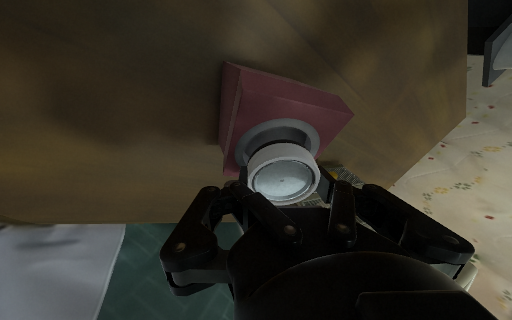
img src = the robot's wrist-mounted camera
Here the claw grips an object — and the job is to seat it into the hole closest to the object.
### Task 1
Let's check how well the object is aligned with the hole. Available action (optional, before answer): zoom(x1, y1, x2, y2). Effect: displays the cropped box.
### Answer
zoom(200, 100, 320, 220)
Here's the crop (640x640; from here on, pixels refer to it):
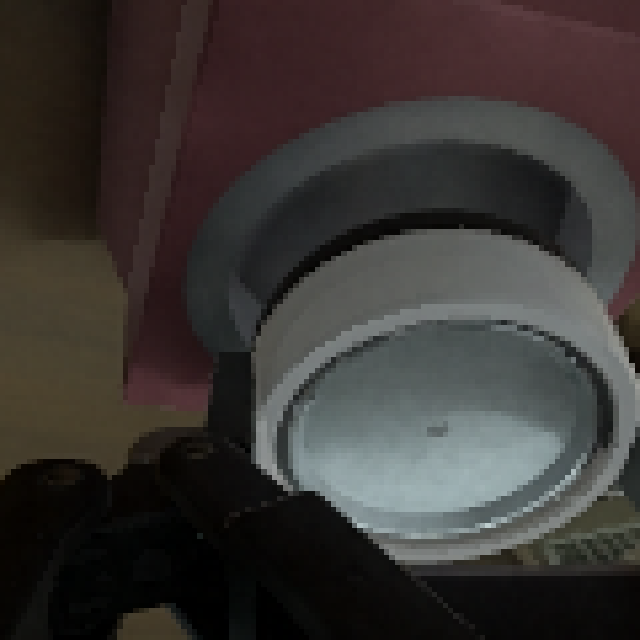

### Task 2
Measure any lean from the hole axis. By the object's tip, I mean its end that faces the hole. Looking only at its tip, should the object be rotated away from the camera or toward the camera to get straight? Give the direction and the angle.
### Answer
Toward the camera, 11°

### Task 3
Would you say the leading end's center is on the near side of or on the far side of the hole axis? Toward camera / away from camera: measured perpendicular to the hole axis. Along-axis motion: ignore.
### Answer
far side

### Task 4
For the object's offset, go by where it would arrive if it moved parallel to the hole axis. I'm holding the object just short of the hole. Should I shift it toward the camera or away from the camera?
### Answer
I should shift it toward the camera.
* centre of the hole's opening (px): (410, 286)
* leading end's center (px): (422, 351)
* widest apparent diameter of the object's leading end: 348 px
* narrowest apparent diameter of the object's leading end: 253 px
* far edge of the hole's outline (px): (433, 384)
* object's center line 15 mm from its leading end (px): (433, 403)
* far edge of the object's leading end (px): (448, 459)
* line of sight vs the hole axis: 50°
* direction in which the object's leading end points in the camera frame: [-0.03, -0.64, 0.77]
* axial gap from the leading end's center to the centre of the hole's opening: 7 mm
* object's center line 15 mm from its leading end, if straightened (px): (437, 412)
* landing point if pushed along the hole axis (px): (416, 325)
